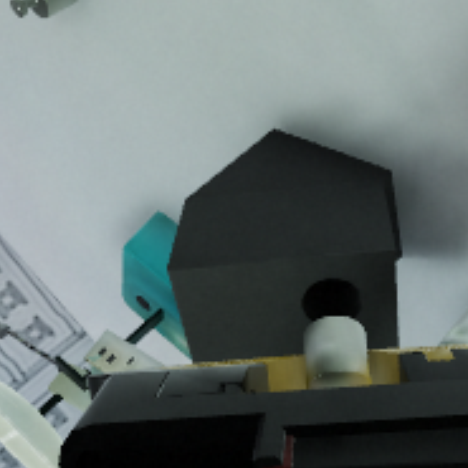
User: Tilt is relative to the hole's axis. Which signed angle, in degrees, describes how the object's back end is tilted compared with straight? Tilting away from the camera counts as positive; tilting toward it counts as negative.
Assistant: +14°

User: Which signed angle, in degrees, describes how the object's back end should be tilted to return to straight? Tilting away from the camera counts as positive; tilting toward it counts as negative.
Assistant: -14°

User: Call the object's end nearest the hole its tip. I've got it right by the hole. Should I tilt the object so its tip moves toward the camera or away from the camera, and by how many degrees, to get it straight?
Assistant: Tip away from the camera, 14°

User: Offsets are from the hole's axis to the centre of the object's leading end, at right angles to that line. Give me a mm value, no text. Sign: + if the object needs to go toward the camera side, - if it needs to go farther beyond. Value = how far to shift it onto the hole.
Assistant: -1.6
